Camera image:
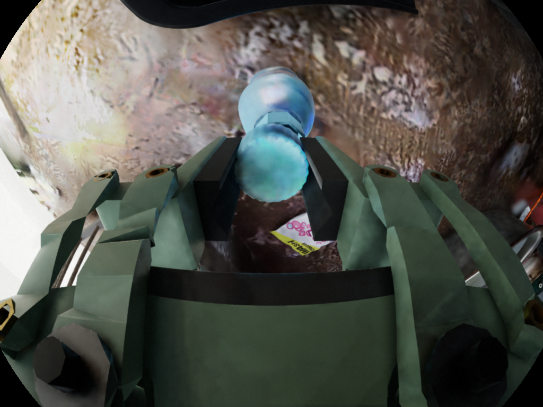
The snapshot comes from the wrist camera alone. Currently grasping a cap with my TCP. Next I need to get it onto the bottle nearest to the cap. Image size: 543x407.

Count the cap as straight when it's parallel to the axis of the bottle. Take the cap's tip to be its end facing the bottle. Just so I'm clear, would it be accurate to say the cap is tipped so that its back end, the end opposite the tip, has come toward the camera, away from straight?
Yes
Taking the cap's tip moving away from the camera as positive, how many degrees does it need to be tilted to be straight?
-5°
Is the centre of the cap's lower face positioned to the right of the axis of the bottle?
no
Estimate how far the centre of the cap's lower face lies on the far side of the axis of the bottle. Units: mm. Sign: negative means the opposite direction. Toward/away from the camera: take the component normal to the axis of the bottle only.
2.9
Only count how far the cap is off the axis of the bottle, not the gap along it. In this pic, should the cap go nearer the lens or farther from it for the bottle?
Nearer
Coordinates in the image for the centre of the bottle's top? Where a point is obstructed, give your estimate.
[279, 145]
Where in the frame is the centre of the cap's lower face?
[271, 154]
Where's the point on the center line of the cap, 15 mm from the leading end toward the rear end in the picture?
[271, 168]
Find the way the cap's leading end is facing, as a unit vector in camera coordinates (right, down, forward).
[0.00, -0.59, 0.81]
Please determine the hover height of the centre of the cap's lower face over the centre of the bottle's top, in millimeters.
3.5 mm
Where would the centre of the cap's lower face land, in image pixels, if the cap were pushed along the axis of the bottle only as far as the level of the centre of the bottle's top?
[271, 151]
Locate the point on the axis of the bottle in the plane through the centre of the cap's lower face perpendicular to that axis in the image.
[280, 148]
